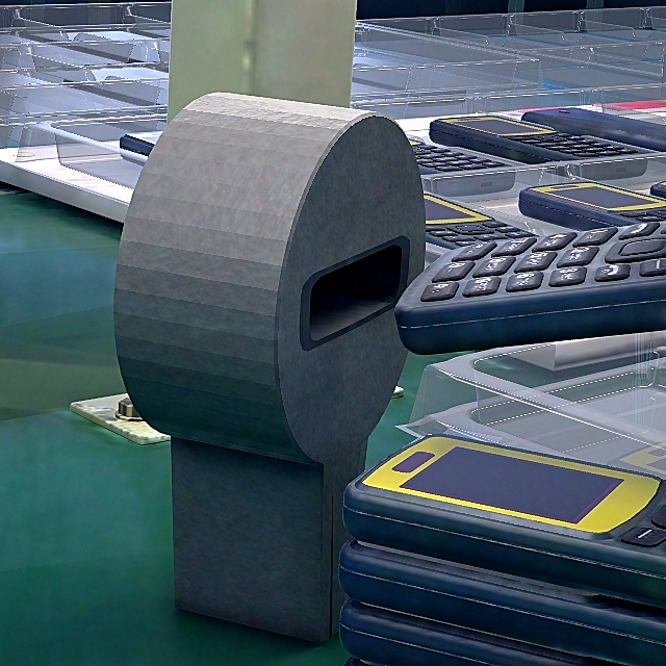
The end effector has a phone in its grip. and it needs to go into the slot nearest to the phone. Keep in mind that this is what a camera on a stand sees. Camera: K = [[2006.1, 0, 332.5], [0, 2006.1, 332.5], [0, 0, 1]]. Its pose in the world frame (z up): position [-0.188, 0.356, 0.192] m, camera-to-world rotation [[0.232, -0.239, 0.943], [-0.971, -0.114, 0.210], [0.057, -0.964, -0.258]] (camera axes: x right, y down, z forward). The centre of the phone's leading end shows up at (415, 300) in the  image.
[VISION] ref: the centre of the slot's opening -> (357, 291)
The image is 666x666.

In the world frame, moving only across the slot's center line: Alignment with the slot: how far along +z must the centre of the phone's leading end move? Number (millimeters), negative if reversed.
0.0

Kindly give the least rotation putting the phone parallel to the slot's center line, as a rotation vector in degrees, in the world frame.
[14, -3, -5]

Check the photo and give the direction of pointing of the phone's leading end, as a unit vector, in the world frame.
[0.11, 0.96, -0.25]

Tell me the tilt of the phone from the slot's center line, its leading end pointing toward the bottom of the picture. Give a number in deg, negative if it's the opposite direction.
15

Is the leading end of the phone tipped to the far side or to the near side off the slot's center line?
near side

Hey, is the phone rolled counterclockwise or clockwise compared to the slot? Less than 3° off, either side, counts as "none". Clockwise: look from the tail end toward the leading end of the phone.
counterclockwise

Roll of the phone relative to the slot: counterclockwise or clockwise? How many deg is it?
counterclockwise, 7°

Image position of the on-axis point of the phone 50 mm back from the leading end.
(634, 275)

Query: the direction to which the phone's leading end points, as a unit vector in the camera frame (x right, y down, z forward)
[-0.92, 0.10, 0.37]

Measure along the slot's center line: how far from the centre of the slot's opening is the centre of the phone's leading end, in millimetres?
14.3 mm

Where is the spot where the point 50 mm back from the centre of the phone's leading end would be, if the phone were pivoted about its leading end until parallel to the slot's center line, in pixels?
(630, 336)

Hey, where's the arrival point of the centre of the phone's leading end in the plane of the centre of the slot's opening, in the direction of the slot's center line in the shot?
(357, 291)

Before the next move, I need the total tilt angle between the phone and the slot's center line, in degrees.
15°
